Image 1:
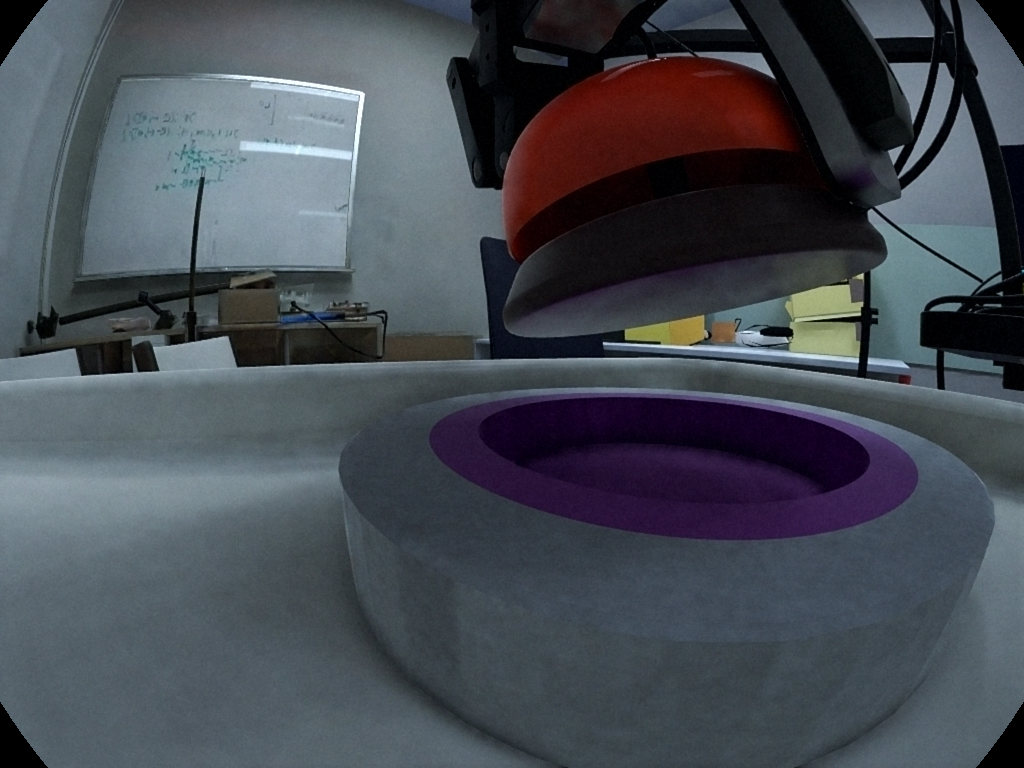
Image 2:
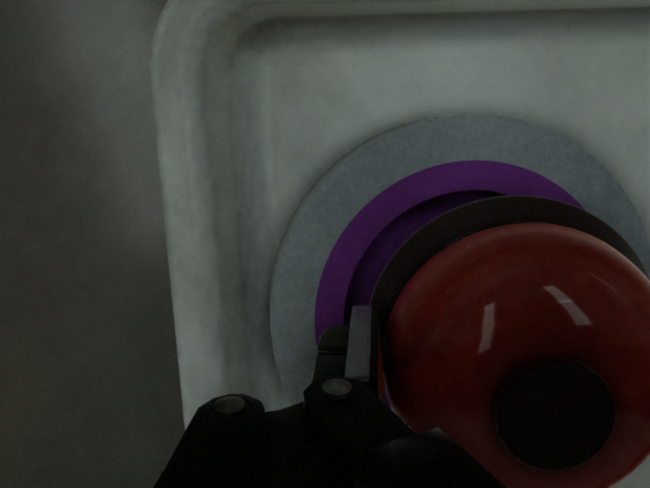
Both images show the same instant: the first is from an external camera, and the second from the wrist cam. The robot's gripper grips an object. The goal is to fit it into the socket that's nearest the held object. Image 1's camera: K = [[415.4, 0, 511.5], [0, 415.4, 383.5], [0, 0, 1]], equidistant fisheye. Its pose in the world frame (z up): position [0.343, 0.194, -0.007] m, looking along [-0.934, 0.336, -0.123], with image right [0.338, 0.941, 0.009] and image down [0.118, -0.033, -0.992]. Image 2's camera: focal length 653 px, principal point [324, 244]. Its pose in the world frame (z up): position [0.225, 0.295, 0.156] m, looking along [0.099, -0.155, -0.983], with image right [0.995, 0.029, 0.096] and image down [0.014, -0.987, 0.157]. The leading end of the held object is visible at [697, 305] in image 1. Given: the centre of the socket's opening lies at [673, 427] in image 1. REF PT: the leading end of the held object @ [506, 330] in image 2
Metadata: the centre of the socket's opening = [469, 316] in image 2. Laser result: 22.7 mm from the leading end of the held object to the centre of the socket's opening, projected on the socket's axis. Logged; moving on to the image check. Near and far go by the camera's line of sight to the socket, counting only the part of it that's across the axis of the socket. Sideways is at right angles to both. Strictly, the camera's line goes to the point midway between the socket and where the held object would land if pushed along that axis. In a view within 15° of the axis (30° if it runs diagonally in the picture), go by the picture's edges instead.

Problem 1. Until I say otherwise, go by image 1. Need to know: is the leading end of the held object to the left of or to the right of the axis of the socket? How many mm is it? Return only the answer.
3.4 mm right
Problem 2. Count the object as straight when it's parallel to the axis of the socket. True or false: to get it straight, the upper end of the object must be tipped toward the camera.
True
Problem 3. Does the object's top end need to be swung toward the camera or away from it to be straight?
The top end needs to be swung toward the camera.
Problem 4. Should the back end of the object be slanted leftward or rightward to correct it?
It should be slanted rightward.
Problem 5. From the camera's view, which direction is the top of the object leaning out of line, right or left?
Left
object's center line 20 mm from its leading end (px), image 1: [673, 203]
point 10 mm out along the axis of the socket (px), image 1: [677, 373]
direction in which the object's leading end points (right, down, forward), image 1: [0.16, 0.99, 0.01]
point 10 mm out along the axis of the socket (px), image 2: [480, 326]
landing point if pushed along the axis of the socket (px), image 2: [477, 307]
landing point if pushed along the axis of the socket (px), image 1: [691, 428]
